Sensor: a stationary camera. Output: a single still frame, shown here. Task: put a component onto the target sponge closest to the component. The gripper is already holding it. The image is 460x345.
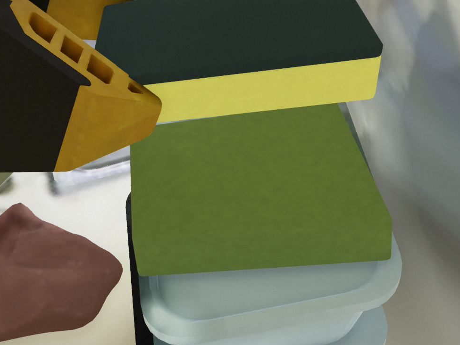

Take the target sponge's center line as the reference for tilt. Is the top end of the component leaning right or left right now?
Left
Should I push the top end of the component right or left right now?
Right
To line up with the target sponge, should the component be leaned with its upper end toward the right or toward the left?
Its upper end should be leaned toward the right.
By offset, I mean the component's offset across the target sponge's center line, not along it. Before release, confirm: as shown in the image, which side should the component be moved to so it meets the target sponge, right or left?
Right
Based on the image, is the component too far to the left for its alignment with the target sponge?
Yes
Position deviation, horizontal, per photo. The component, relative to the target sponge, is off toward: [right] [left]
Left
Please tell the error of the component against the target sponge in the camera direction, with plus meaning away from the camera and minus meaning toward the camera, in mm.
+9.4 mm
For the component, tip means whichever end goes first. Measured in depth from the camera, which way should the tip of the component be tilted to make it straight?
Away from the camera
